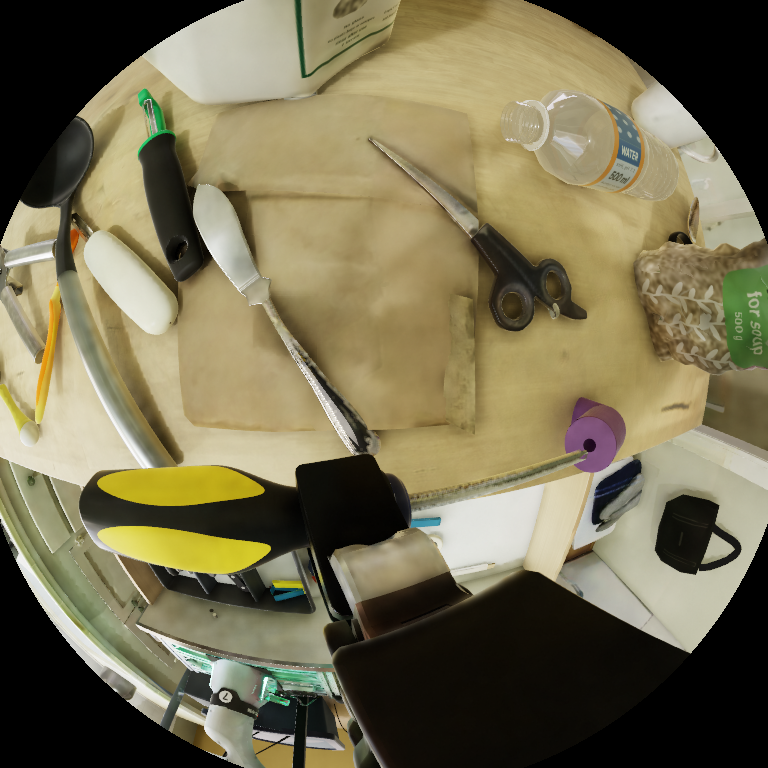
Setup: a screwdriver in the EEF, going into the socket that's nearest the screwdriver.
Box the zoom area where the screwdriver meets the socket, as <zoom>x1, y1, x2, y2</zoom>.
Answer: <zoom>520, 400, 620, 500</zoom>
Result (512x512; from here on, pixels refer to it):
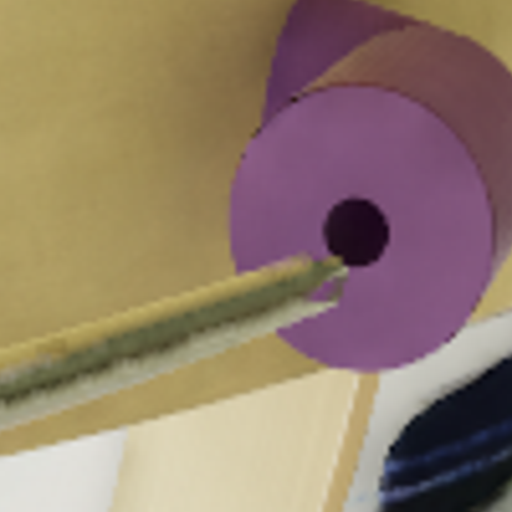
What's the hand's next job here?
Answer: Tilt the screwdriver's back end 13° to the right and 5° toward the bottom of the picture, pivoting on its leading end. Shift the screwdriver 3.7 mm to the left and 4.0 mm toward the bottom of the picture. Then slide it straight in.
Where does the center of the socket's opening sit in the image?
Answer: (356, 232)
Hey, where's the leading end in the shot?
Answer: (340, 271)
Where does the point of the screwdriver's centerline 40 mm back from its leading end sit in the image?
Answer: (103, 357)
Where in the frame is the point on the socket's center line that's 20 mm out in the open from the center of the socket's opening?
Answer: (297, 295)
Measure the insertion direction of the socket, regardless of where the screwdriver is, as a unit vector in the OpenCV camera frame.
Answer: [0.85, -0.15, 0.51]
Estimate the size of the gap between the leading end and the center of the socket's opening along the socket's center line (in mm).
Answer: 19.5 mm
